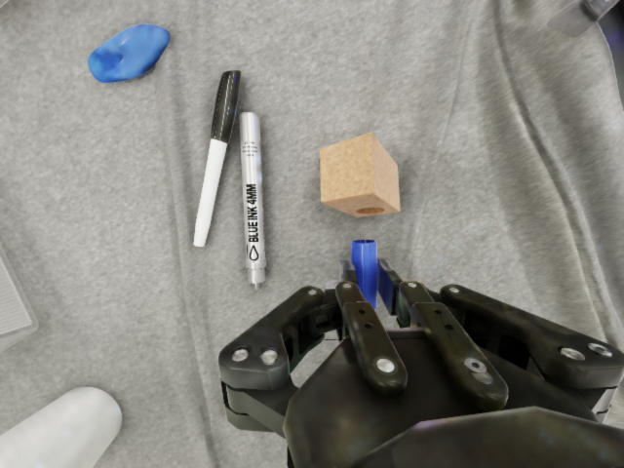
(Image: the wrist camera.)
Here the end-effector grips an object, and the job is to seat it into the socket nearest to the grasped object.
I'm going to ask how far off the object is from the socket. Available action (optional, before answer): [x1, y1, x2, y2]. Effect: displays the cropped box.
[280, 170, 440, 330]
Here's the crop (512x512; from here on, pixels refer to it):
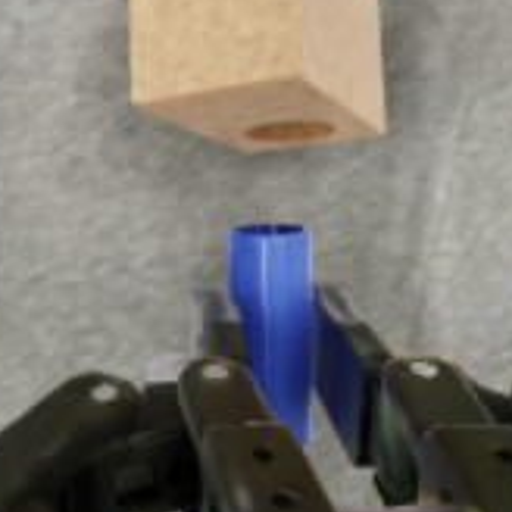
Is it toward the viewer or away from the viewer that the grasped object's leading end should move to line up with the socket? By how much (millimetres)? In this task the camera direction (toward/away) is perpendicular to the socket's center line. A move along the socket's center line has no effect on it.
Can't tell exactly from this view: somewhere between 12 mm toward and 1 mm away. A closer look or another angle would help.
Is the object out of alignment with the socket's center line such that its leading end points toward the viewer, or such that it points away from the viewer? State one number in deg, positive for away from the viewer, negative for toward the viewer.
-14
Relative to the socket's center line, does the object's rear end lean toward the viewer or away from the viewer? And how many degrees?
Away, 14°
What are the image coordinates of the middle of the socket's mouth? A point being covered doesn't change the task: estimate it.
[288, 131]
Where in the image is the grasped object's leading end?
[268, 229]
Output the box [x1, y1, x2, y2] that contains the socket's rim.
[242, 120, 336, 141]
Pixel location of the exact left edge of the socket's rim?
[241, 134]
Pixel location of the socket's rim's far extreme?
[288, 141]
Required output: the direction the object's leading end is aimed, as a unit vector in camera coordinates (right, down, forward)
[-0.04, -0.99, -0.11]
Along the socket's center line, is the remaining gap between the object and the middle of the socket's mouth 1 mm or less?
No
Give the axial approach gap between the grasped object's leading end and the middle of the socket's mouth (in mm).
20 mm
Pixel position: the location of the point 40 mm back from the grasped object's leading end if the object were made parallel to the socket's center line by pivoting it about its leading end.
[275, 422]
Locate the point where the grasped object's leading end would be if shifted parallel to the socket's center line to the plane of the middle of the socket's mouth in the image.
[265, 135]
